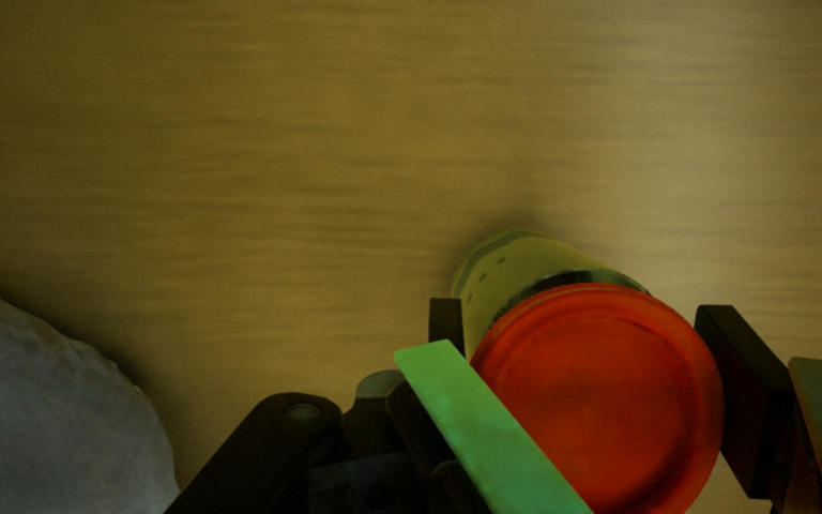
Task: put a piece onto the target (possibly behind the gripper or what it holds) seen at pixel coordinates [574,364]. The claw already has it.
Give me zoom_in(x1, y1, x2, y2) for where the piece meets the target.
zoom_in(322, 14, 822, 514)
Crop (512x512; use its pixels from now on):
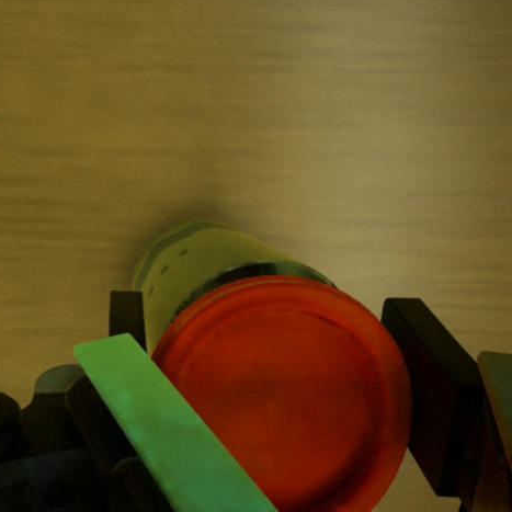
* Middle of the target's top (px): (258, 358)
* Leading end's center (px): (273, 409)
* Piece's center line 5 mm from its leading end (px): (279, 414)
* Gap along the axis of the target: 21.5 mm
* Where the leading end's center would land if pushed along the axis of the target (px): (244, 364)

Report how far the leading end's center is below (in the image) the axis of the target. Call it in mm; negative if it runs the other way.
1.3

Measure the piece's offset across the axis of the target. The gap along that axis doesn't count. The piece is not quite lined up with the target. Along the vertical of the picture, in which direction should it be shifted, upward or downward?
Upward

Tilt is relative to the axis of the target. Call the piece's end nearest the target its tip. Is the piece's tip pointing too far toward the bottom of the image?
Yes

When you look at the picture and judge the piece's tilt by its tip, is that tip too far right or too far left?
The tip is too far right.

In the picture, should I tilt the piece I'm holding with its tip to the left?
Yes
